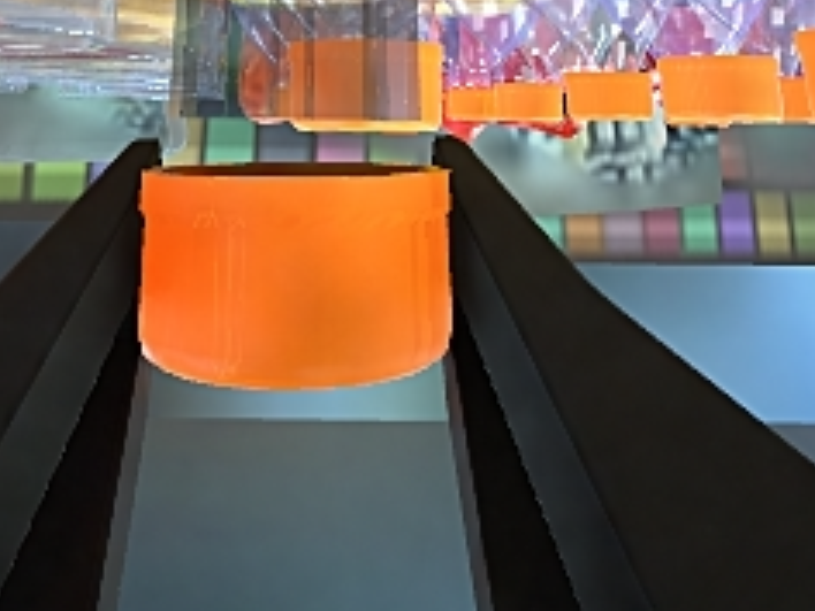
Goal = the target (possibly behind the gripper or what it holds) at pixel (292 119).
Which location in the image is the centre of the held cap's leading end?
(296, 168)

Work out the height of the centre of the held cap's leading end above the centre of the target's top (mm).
4.7 mm

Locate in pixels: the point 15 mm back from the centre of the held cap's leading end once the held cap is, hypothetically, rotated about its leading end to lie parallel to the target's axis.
(293, 339)

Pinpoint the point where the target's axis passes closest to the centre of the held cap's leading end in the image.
(291, 169)

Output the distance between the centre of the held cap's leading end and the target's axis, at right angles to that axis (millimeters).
2.1 mm
